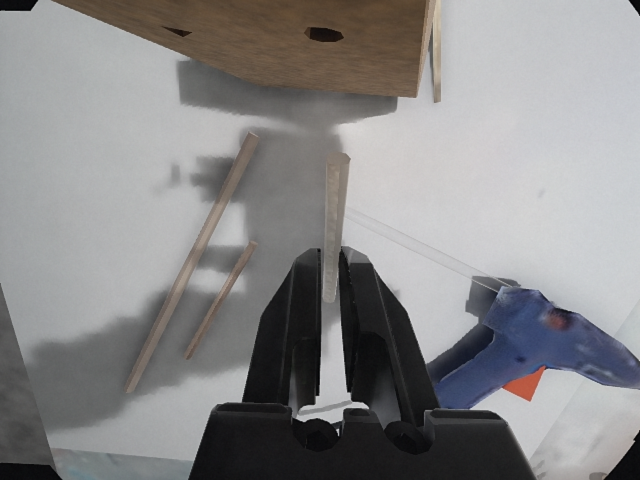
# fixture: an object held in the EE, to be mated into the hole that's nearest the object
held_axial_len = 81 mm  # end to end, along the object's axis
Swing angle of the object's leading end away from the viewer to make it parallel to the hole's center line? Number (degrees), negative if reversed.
29
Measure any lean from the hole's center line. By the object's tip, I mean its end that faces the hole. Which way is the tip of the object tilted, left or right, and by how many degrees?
Left, 5 degrees
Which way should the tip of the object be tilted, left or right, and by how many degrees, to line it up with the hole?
Right, 5 degrees
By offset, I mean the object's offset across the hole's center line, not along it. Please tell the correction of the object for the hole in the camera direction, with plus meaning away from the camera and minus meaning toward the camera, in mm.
-10.0 mm
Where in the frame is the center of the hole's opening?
(323, 35)
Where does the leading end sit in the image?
(338, 158)
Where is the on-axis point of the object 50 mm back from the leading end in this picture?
(330, 263)
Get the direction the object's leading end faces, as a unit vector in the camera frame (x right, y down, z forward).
[0.01, -0.64, -0.77]
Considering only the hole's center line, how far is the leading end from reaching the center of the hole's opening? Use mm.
23.9 mm
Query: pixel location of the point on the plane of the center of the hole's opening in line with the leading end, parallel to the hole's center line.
(352, 54)
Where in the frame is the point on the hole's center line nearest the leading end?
(311, 157)
